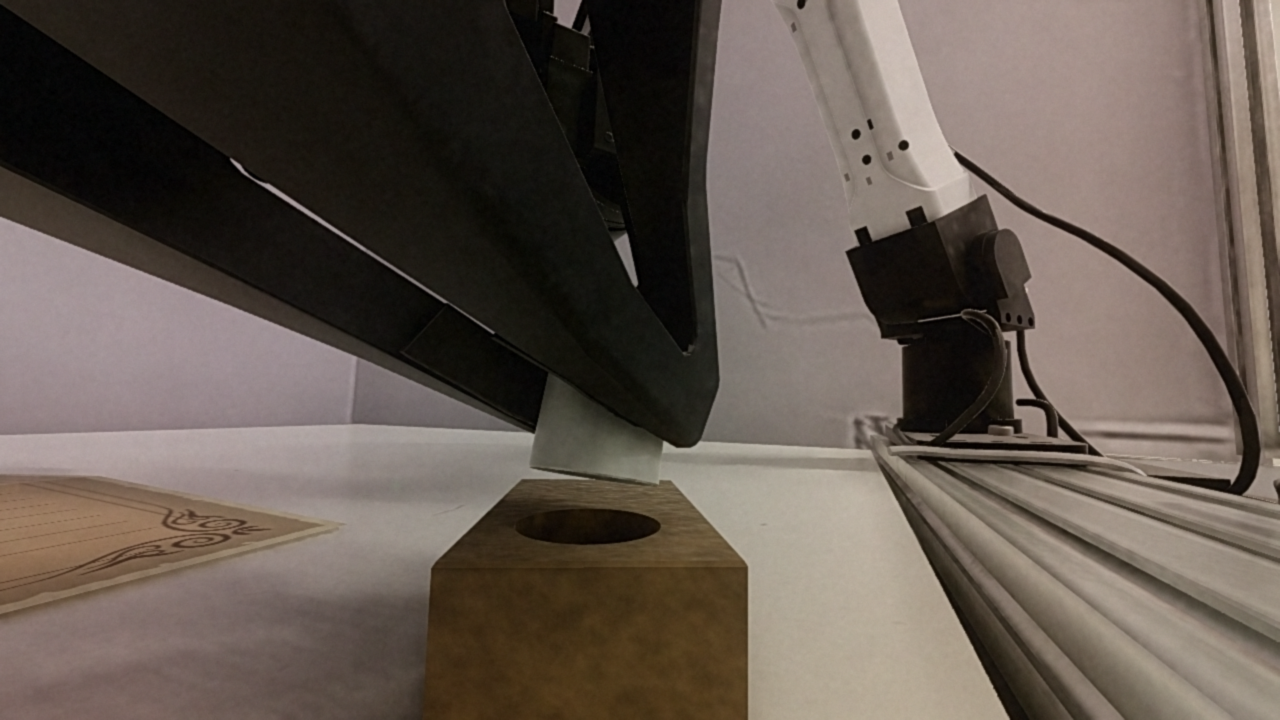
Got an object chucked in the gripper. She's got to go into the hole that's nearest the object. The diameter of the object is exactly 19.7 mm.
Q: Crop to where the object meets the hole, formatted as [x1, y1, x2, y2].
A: [420, 330, 740, 650]
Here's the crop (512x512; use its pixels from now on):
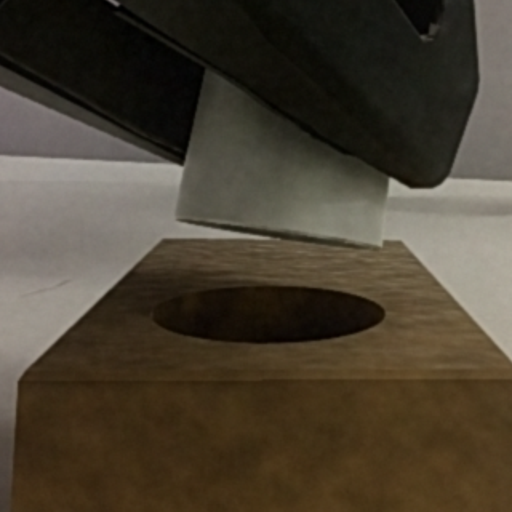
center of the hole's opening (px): (269, 310)
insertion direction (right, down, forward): [-0.02, 1.00, -0.09]
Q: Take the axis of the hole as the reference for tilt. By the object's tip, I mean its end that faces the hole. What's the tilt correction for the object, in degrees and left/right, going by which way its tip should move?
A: 7.9° right
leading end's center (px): (277, 235)
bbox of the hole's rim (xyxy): [151, 285, 385, 343]
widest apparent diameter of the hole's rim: 234 px
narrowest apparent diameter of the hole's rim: 57 px
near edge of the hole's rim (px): (268, 343)
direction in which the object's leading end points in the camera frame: [-0.14, 0.95, -0.28]
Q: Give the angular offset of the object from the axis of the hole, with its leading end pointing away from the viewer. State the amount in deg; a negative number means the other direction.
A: -10.4
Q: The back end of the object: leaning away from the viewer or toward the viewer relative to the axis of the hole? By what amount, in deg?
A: 10.4° away
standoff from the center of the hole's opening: 6.9 mm
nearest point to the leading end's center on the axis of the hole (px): (272, 235)
